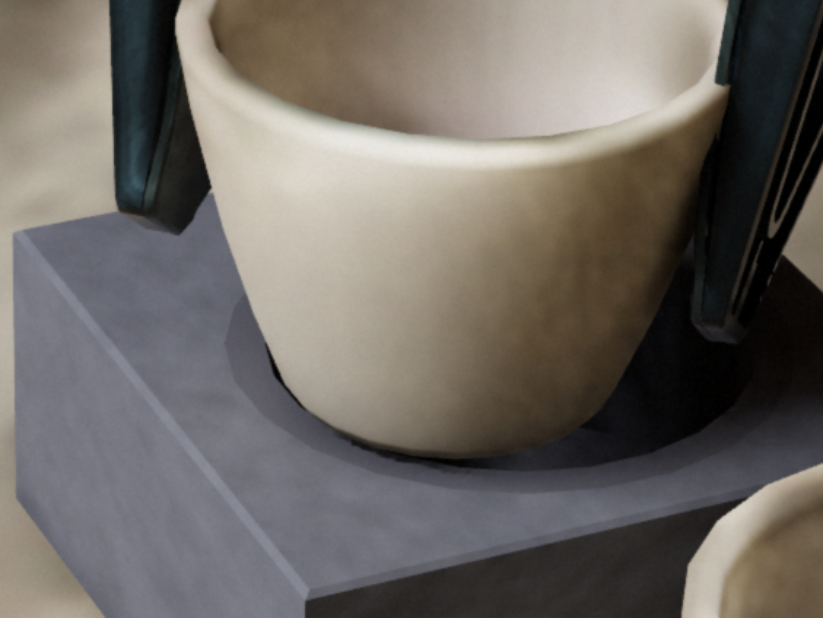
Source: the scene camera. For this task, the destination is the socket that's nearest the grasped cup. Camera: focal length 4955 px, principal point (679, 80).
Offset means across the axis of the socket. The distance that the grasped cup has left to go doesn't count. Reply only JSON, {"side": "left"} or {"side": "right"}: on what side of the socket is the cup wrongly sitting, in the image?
{"side": "left"}
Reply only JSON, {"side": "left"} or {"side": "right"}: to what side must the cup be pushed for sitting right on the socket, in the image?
{"side": "right"}
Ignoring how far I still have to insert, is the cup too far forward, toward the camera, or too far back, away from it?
It's too far forward.
